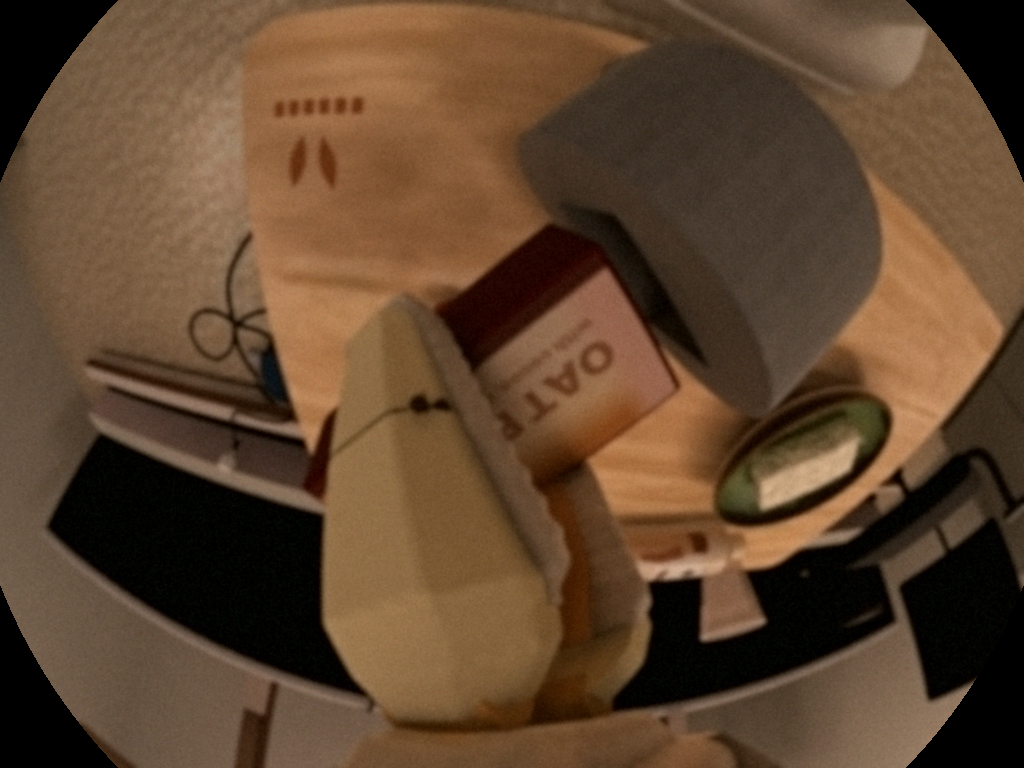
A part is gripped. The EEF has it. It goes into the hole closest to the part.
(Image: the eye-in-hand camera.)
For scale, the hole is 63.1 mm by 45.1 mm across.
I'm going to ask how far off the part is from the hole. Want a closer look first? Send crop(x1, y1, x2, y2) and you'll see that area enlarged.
crop(410, 120, 800, 510)
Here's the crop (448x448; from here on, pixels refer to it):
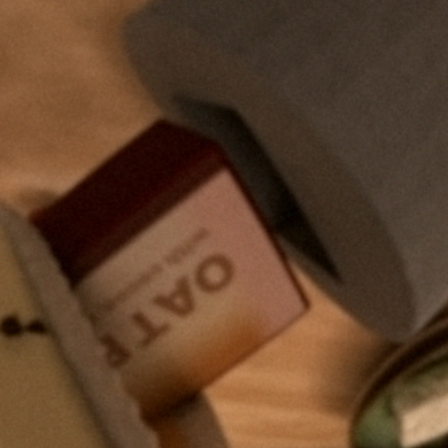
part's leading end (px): (239, 207)
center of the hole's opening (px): (259, 186)
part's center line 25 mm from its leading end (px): (172, 259)
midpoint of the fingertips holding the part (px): (99, 317)
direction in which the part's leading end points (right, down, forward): [0.78, -0.60, -0.18]
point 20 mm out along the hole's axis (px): (209, 231)
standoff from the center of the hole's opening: 8.5 mm
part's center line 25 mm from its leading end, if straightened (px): (176, 264)
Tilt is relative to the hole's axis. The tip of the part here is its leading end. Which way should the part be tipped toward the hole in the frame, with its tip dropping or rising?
rising
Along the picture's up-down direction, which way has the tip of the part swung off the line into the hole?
Downward
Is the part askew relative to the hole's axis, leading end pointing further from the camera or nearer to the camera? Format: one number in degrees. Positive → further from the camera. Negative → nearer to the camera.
1
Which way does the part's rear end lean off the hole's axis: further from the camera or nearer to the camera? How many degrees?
1° nearer
